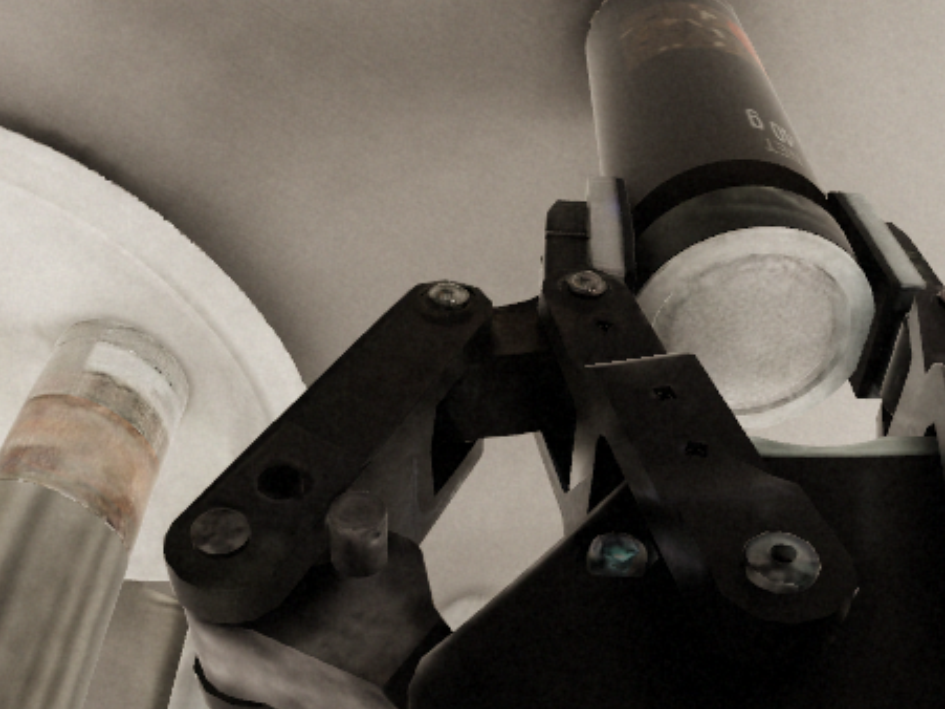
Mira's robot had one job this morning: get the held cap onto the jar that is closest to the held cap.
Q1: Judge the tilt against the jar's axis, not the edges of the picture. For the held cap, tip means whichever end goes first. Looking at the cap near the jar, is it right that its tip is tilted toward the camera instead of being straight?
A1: No

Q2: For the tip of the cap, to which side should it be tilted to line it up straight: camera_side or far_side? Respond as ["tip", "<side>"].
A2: ["tip", "camera_side"]

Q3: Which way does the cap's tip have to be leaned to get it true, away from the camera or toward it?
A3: Toward
